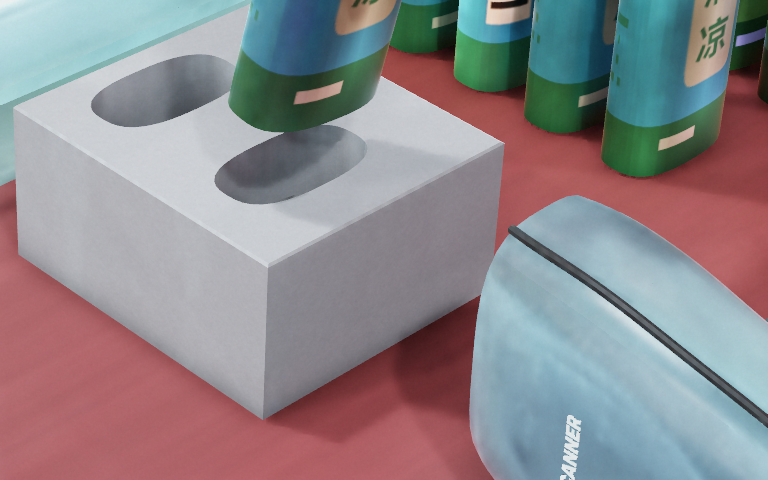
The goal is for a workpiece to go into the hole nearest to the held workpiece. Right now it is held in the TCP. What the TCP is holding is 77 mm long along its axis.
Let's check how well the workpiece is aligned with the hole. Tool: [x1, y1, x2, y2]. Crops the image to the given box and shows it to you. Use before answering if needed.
[120, 0, 480, 360]
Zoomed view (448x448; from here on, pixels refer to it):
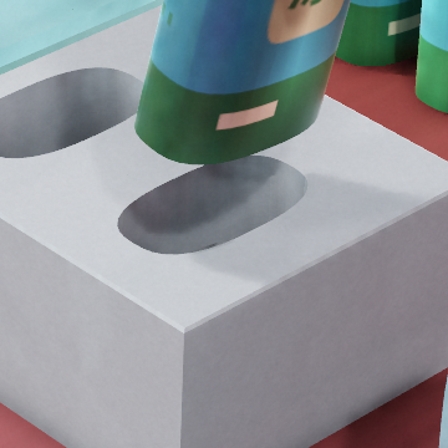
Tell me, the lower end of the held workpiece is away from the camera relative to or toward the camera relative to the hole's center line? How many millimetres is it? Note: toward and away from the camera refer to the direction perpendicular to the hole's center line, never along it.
1.9 mm toward
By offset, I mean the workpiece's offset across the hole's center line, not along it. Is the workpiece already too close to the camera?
Yes
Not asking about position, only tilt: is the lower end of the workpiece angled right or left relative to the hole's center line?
Left
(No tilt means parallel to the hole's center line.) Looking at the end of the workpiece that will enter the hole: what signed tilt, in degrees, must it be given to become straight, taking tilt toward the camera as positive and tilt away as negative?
3°
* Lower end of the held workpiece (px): [228, 117]
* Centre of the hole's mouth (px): [213, 203]
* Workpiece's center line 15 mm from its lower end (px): [245, 48]
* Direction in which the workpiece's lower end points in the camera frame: [-0.23, 0.77, 0.60]
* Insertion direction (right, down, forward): [-0.05, 0.82, 0.57]
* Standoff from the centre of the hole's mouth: 19.7 mm
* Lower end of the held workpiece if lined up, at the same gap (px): [217, 111]
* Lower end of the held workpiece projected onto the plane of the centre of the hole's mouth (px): [224, 209]
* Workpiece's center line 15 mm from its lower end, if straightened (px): [231, 44]
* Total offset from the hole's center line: 2.7 mm
